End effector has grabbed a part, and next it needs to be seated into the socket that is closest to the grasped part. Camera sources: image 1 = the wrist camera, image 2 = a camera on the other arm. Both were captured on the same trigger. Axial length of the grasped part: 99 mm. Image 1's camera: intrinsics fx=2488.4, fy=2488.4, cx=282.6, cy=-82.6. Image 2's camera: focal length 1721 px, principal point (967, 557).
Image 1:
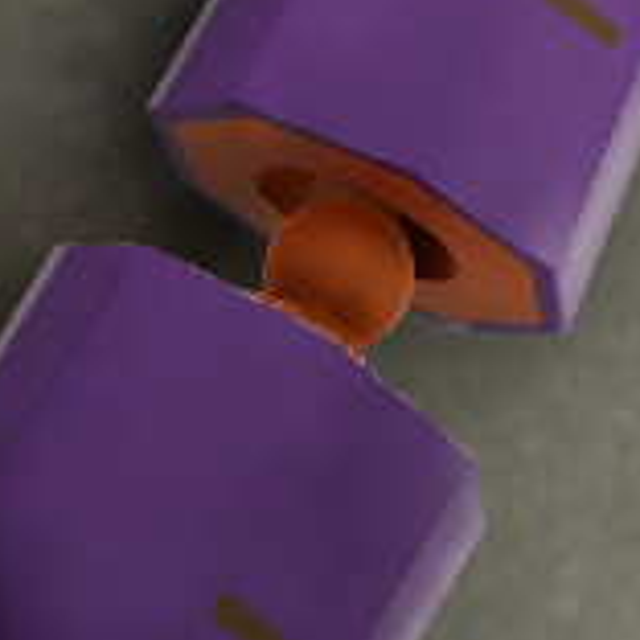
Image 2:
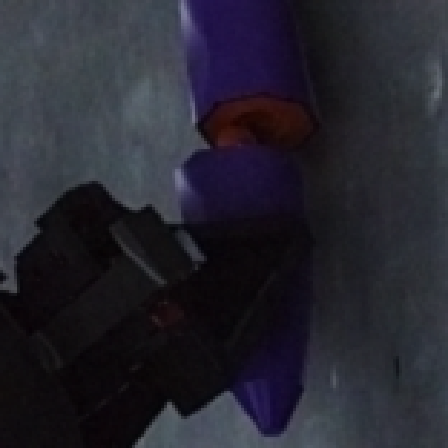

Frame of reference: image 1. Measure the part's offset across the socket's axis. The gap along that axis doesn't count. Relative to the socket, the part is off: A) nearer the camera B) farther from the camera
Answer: A
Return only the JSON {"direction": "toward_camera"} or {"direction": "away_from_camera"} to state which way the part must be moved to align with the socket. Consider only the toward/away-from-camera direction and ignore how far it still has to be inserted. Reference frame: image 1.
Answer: {"direction": "away_from_camera"}
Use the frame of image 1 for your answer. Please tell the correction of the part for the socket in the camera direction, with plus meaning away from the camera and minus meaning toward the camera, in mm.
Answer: +6.9 mm
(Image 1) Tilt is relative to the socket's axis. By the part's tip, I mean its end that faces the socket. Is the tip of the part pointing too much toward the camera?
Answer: No
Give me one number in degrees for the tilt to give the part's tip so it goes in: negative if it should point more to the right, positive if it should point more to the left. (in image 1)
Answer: +5°
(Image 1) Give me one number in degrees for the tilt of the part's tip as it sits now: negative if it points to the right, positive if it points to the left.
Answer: -5°
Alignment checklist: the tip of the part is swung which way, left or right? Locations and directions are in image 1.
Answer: right
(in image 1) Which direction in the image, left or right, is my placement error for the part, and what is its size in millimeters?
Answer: Right, 0.9 mm
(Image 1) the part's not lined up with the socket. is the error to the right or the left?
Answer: to the right
